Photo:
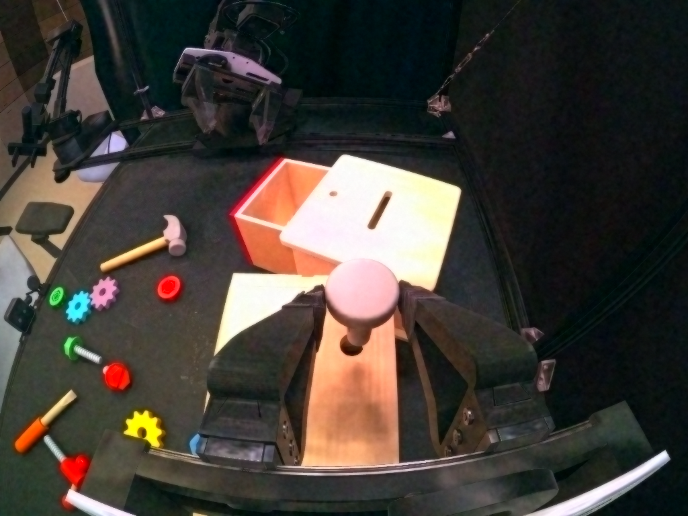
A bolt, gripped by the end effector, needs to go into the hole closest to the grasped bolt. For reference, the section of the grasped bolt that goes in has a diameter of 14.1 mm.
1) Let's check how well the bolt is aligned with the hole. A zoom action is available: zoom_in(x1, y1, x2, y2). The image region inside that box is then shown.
zoom_in(290, 290, 400, 400)
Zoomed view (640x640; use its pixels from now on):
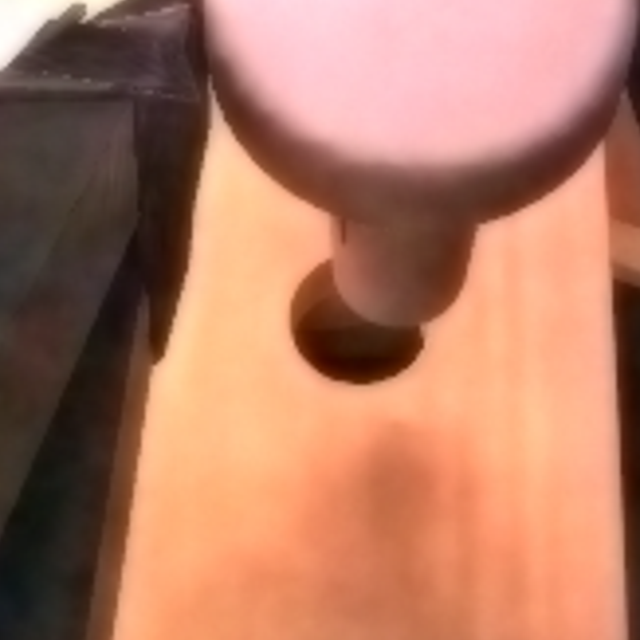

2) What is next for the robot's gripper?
Move the bolt 4 mm to the left and 4 mm away from the viewer. Then slide it straight in.
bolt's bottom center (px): (399, 267)
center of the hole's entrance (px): (360, 318)
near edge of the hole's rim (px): (354, 384)
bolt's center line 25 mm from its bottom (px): (408, 158)
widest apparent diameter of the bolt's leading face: 135 px
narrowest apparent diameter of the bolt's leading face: 122 px
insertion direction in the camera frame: [0.00, 0.60, 0.80]
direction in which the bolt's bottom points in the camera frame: [0.01, 0.61, 0.79]
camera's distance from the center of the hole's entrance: 21.4 cm
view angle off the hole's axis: 20.9 degrees
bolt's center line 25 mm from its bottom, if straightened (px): (410, 161)
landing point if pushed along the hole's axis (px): (390, 353)
